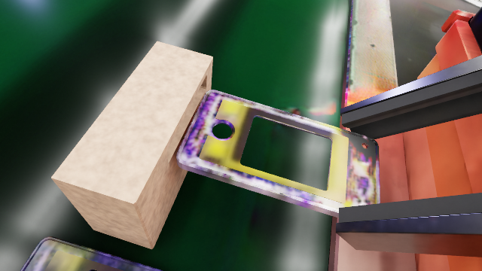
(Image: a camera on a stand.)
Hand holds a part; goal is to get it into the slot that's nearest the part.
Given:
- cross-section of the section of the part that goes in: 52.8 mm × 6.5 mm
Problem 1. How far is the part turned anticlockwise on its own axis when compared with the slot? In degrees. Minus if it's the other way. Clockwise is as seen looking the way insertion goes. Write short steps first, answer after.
Across its leading end, its midline runs from (174, 161) to (206, 92)
Matched to the slot, that would run from (174, 160) to (206, 93)
So it's rolled about 2° anticlockwise
Answer: 2
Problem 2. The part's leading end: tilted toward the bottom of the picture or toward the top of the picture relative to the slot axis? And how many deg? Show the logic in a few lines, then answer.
Leading end at (192, 123)
50 mm back along its center line: (279, 150)
If it were straight, that would be at (280, 149)
The difference has a component of 1.2 px toward the bottom of the picture
At about 1.85 px/mm, that's 1.2 / 1.85 = 0.6 mm
Its tail end leans asin(0.6 / 50) = 1° that way, so its leading end points toward the top of the picture
Answer: 1° up
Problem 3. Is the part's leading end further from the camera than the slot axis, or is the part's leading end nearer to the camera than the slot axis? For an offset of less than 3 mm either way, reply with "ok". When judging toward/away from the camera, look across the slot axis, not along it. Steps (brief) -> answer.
Leading end at (192, 123), slot at (189, 115)
Gap along the axis ≈ 2.9 mm
Pushed straight in, it lands at (187, 122)
Its miss has a component of 0.3 px nearer to the camera
Scale that way ≈ 0.45 px/mm
Offset = 0.3 / 0.45 = 0.7 mm
Answer: ok
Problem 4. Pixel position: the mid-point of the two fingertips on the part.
(343, 172)
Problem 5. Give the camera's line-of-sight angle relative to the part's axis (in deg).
79
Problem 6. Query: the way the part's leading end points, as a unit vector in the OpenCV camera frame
[-0.96, -0.29, 0.03]
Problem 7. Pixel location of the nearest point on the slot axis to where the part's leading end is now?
(194, 116)
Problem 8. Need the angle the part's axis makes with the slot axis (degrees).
2
